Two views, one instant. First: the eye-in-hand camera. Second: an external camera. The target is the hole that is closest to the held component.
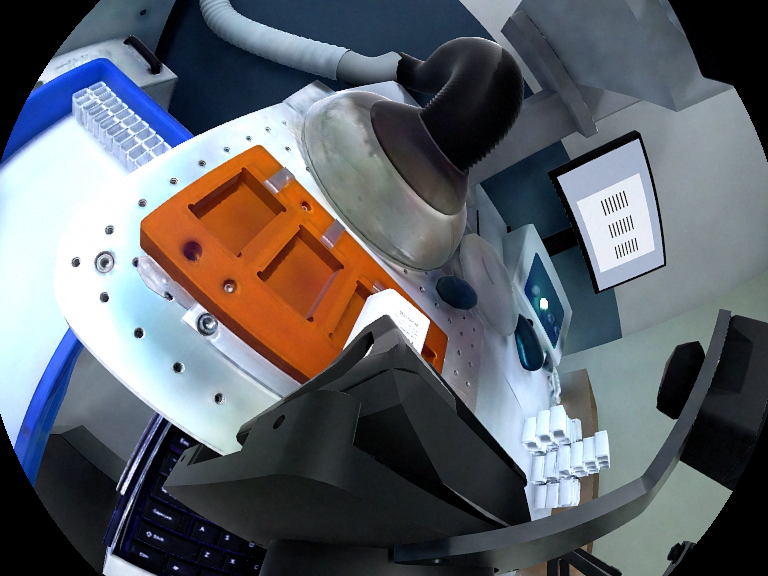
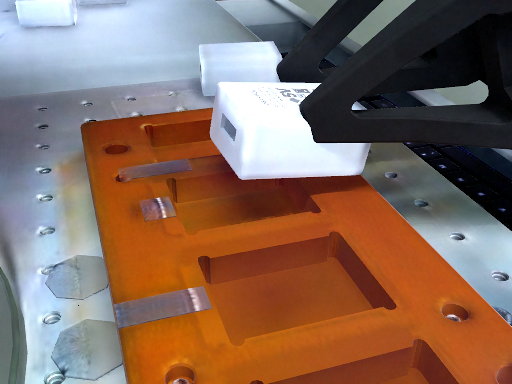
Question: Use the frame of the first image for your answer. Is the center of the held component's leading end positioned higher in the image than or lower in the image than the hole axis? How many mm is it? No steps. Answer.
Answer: lower, 12.8 mm
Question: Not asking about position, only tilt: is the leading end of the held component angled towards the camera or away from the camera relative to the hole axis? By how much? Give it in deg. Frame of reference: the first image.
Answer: away, 8.6°
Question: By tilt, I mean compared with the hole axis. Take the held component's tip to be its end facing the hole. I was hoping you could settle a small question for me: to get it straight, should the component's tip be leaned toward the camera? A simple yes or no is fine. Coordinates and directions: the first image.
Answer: Yes
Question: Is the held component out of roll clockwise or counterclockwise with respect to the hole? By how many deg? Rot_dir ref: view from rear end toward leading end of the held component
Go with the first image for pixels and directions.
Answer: counterclockwise, 4.3°
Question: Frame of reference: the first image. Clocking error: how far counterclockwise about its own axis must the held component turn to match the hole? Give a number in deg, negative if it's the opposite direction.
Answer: -4.3
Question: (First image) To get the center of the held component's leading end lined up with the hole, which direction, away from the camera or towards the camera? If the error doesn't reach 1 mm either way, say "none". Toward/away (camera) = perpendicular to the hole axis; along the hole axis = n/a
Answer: away
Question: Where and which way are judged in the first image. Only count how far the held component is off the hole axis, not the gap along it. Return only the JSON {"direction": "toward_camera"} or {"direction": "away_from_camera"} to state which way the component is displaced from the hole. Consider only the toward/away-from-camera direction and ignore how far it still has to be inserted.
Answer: {"direction": "toward_camera"}
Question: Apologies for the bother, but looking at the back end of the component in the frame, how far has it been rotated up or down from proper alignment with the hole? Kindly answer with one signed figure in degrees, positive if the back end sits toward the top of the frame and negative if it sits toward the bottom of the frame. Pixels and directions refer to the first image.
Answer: -4.7°
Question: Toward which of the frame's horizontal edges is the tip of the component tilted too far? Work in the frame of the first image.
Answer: Toward the top edge
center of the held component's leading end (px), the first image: (372, 346)
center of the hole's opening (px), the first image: (365, 325)
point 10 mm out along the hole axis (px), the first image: (377, 321)
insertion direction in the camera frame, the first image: [-0.70, 0.33, 0.63]
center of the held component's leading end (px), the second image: (282, 157)
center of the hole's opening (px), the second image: (240, 195)
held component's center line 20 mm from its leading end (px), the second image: (294, 105)
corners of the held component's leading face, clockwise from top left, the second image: (207, 137), (316, 136), (359, 177), (240, 182)
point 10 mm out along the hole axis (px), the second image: (240, 170)
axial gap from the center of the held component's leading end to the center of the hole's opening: 11.3 mm
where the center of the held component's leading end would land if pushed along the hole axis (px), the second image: (281, 184)
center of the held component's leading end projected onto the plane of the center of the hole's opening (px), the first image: (359, 349)
